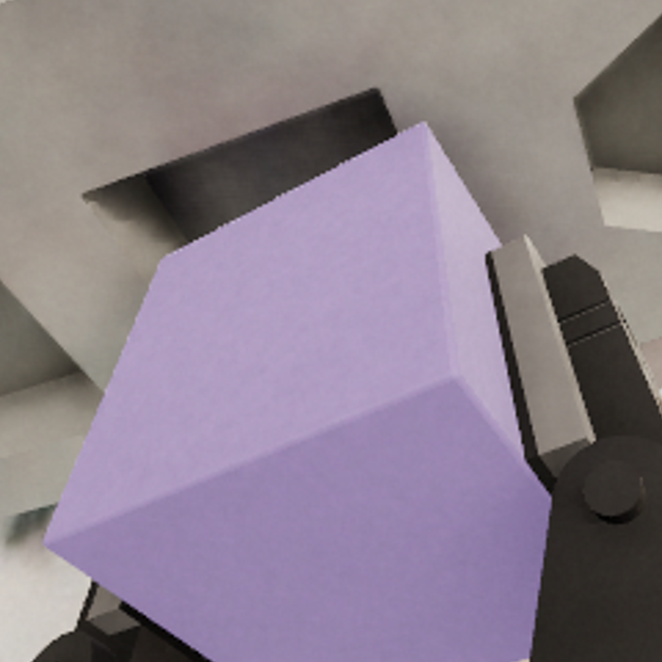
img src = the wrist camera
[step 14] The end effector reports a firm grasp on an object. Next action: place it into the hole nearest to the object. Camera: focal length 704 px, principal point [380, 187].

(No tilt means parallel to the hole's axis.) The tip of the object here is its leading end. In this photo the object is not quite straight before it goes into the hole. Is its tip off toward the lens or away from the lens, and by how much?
Away from the lens, 2°
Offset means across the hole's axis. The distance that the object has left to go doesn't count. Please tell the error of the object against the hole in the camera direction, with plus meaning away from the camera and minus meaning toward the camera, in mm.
+5.3 mm
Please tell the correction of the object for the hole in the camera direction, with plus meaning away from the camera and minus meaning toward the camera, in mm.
-5.3 mm
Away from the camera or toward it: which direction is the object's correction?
Toward the camera.
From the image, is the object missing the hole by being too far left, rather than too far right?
No
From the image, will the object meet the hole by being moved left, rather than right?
Yes
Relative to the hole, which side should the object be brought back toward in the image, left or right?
Left
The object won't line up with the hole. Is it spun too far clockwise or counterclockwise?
It's spun 9° too far counterclockwise.
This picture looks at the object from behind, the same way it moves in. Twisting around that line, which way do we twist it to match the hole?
Clockwise.
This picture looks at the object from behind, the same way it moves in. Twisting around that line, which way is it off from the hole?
Counterclockwise.
